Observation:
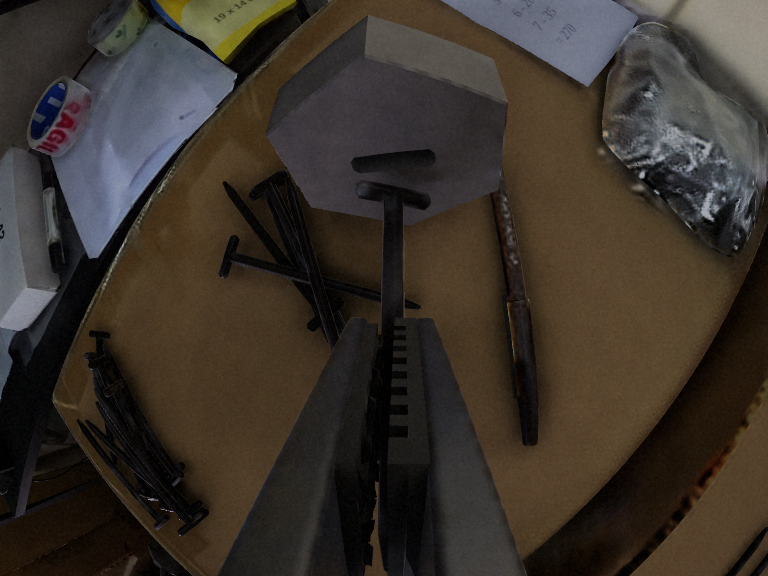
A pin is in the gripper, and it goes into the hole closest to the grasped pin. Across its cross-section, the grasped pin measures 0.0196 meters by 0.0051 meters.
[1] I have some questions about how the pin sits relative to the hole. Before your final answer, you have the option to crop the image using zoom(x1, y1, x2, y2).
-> zoom(190, 40, 570, 420)
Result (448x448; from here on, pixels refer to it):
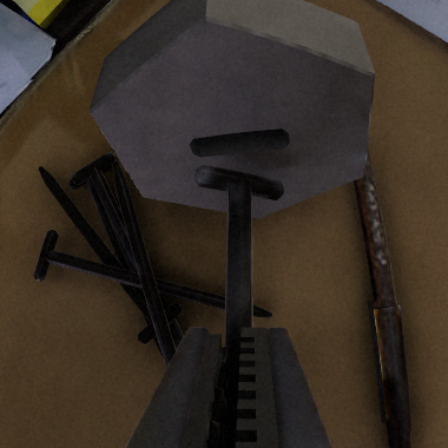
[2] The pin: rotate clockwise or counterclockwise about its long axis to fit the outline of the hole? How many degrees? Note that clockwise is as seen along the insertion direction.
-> 27.4° counterclockwise
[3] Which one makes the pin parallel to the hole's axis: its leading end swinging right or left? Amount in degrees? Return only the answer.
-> 0.5° left
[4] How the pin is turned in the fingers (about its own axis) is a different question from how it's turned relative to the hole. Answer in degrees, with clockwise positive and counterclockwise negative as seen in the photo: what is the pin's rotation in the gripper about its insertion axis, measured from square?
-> +18.9°
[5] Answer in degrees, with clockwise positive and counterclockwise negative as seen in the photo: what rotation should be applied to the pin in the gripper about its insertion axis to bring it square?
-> -18.9°
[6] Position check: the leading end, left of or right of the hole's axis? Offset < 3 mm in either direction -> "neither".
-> neither
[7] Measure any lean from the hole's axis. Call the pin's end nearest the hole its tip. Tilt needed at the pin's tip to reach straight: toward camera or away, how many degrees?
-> Away, 1.6°
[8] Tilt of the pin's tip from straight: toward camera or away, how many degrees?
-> Toward, 1.6°
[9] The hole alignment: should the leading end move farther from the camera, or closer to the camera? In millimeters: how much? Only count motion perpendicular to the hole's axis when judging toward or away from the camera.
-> 4.7 mm closer
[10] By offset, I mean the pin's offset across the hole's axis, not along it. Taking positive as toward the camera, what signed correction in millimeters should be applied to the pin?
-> +4.7 mm
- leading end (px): (239, 174)
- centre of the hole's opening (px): (239, 143)
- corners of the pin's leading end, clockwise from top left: (197, 159), (285, 177), (278, 187), (193, 171)
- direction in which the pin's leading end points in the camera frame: [0.02, -0.94, 0.35]
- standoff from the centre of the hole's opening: 4.8 mm
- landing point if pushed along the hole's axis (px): (239, 157)
